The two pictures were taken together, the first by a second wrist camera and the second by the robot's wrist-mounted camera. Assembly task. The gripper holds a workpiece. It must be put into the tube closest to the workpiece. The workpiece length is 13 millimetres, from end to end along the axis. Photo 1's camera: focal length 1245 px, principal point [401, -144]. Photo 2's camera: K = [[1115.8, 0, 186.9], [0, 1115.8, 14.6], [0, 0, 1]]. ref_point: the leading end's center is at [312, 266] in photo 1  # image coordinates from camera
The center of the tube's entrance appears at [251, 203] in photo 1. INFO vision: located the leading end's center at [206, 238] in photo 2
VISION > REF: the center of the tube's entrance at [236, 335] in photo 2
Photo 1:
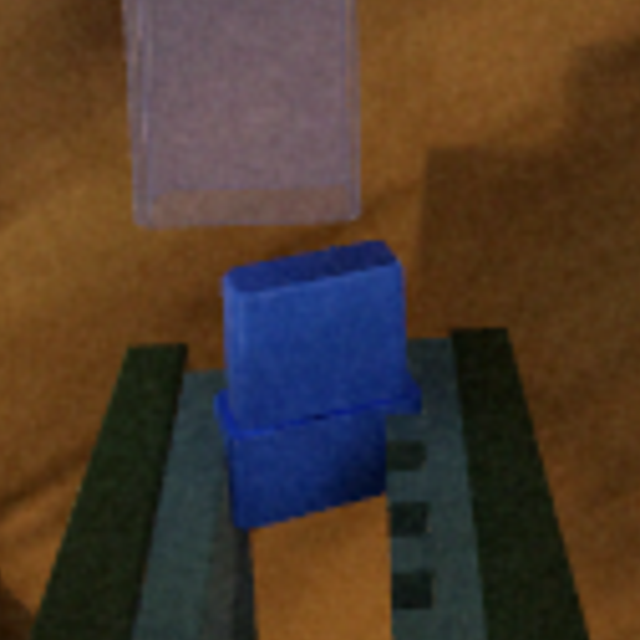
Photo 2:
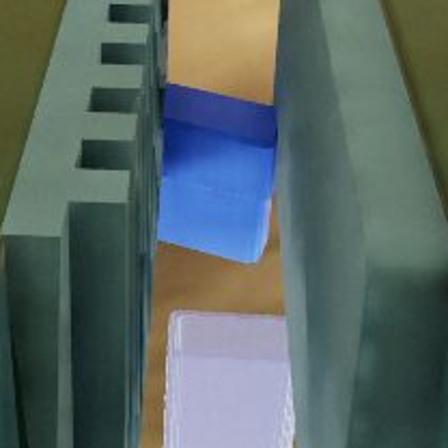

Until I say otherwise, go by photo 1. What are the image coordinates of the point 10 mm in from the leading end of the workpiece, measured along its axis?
[320, 439]
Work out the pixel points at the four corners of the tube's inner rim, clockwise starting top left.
[158, 190], [349, 183], [349, 217], [145, 224]
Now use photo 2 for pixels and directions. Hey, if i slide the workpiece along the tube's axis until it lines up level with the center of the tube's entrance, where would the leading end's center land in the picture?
[203, 289]
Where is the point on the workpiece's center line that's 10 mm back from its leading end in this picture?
[211, 139]
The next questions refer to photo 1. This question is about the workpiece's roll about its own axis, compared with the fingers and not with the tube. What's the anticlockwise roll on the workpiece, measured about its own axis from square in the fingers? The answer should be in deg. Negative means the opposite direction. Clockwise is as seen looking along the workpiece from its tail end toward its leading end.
-18
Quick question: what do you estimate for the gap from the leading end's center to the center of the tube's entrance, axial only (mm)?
5.7 mm
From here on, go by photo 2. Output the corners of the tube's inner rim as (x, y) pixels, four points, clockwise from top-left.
[176, 314], [295, 320], [297, 358], [174, 351]
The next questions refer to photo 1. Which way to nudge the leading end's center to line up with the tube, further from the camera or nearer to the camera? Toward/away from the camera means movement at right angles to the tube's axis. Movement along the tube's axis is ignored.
nearer
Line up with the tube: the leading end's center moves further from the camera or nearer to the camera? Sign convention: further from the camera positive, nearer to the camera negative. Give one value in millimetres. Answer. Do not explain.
-4.5
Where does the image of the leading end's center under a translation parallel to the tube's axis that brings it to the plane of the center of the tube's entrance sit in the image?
[309, 162]
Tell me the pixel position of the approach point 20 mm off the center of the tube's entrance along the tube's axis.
[266, 578]
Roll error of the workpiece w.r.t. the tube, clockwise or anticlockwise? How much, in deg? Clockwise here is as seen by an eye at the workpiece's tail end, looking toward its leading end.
clockwise, 17 degrees
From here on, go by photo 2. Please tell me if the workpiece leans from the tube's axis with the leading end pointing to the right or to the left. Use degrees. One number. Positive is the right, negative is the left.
1
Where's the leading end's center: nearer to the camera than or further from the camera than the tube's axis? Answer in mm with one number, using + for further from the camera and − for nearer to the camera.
4.6
